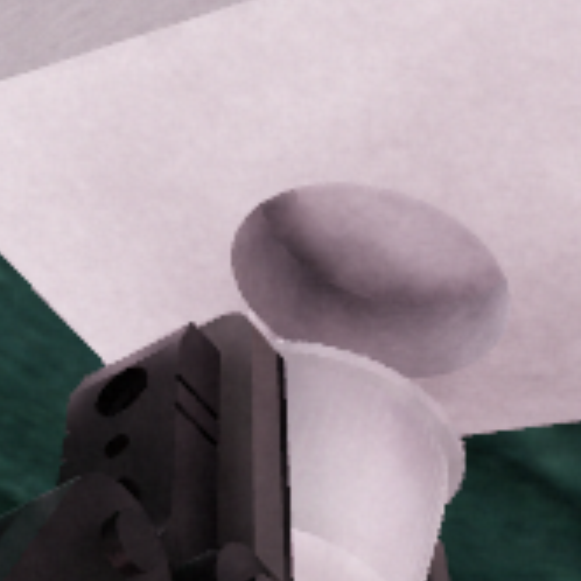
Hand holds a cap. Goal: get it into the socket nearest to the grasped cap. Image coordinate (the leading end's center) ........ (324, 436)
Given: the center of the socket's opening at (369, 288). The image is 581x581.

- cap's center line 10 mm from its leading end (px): (303, 503)
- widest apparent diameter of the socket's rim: 286 px
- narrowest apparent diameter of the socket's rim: 185 px
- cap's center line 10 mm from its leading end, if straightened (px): (304, 505)
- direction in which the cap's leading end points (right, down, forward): [0.21, -0.79, 0.58]

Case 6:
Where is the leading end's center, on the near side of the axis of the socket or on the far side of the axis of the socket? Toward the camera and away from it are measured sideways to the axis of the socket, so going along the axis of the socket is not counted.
far side

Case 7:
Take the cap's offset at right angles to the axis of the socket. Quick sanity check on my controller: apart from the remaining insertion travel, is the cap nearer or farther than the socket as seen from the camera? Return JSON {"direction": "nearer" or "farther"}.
{"direction": "farther"}

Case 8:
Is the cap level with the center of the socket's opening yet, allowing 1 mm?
no
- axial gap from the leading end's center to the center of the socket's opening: 19.3 mm
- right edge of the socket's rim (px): (505, 329)
